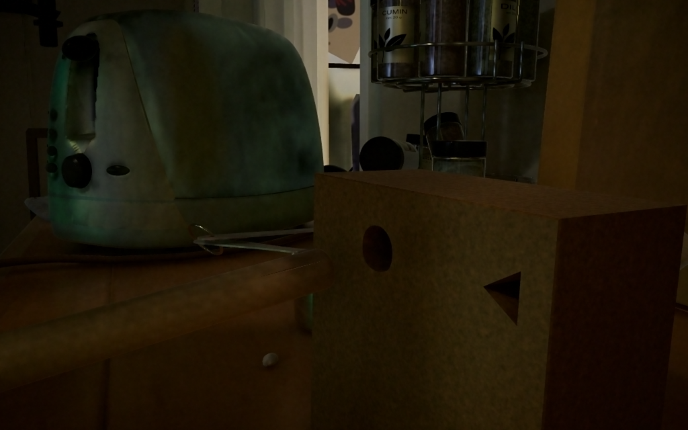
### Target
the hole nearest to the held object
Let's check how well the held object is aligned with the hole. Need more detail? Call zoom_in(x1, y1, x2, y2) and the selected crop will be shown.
zoom_in(160, 110, 410, 360)
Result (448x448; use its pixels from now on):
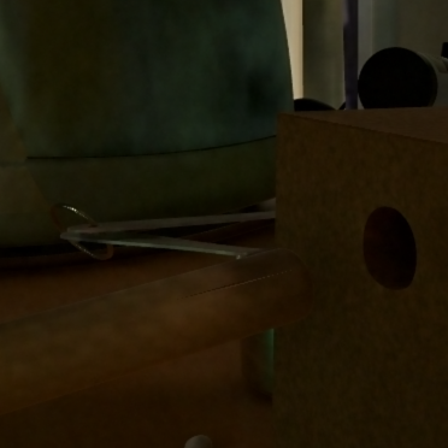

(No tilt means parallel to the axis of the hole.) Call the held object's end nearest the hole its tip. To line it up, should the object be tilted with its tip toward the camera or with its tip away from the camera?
Tilt it 2° with its tip away from the camera.

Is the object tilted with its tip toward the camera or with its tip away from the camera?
It's tilted 2° with its tip toward the camera.

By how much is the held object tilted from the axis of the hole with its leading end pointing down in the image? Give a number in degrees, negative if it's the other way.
-7

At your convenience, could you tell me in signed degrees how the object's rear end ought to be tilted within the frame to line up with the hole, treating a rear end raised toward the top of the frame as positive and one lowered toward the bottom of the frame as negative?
+7°

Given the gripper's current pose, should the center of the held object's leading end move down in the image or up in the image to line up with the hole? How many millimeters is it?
up, 3 mm

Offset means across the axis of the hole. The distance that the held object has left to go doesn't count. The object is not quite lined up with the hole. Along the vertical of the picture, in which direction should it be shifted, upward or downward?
Upward

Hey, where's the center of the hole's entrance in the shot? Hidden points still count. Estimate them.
(388, 250)

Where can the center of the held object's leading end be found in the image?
(302, 281)

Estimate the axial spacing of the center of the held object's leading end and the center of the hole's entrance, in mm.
15 mm

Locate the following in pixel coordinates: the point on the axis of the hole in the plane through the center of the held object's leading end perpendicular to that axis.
(301, 260)
